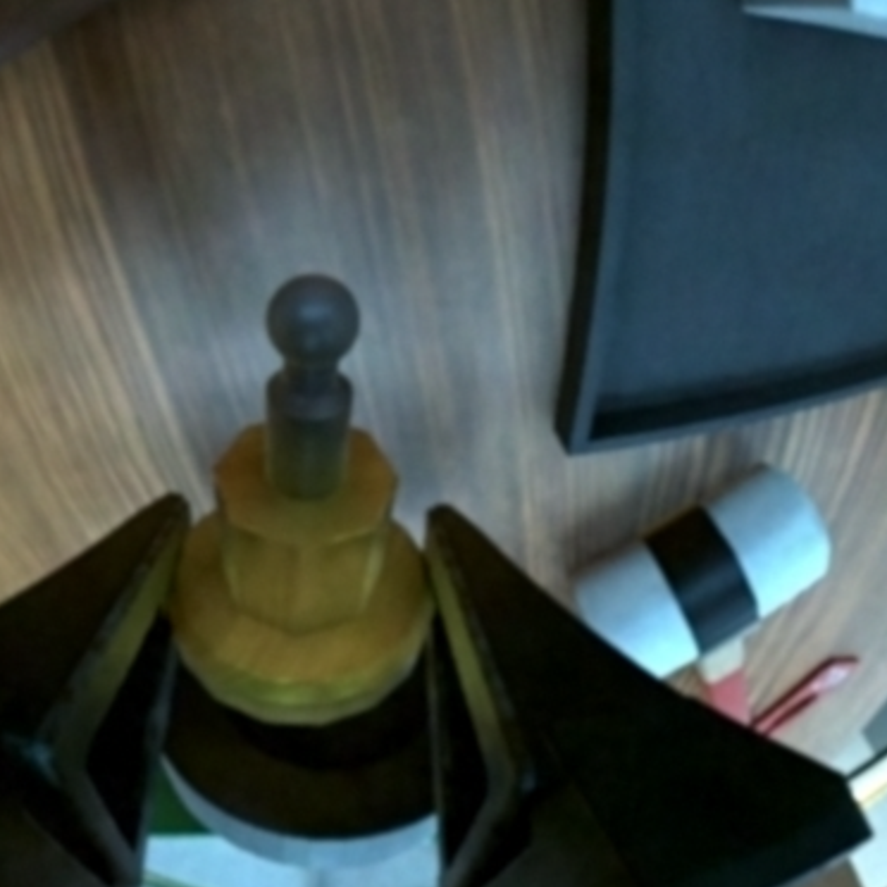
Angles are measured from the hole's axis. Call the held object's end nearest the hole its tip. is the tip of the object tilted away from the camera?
yes
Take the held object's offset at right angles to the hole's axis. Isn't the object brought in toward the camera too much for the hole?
Yes
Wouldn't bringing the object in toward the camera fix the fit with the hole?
No
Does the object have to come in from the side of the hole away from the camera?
No
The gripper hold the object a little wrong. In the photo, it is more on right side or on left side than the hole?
Left side
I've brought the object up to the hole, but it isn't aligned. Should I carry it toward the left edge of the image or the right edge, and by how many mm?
The right edge, 6 mm
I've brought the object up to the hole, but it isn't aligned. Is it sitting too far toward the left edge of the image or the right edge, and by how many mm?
The left edge, 6 mm
